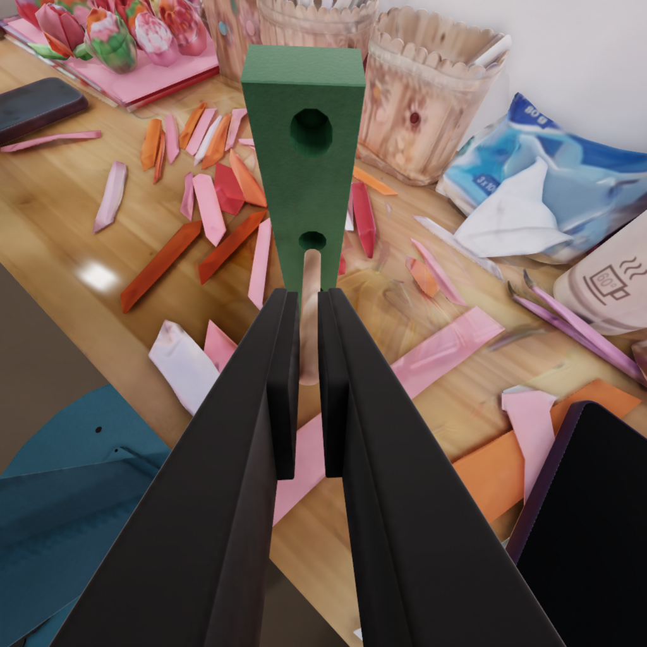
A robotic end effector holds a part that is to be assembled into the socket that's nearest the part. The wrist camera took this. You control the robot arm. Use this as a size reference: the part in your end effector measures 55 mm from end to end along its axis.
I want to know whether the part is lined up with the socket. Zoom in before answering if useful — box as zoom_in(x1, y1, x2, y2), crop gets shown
zoom_in(230, 190, 400, 360)
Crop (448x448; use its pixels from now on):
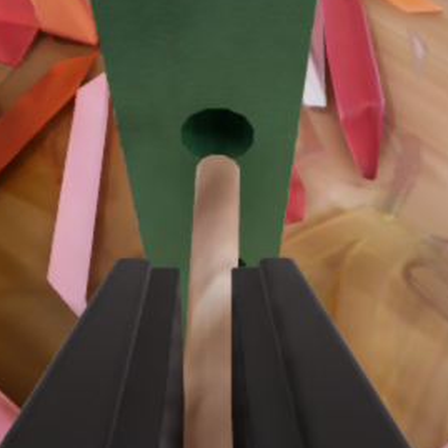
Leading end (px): (218, 168)
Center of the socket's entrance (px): (217, 136)
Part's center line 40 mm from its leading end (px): (209, 390)
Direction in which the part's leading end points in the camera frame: [0.00, -0.85, 0.53]
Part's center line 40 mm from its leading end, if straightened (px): (216, 408)
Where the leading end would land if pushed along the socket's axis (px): (218, 112)
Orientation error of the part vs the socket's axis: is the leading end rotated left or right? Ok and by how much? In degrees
Right, 1°
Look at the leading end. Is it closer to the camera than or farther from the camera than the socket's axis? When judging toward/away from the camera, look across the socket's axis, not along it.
Closer
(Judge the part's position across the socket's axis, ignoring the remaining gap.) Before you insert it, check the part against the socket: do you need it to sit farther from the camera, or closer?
Farther
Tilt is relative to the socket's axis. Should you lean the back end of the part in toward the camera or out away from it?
away
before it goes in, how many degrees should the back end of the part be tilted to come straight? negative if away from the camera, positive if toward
-8°
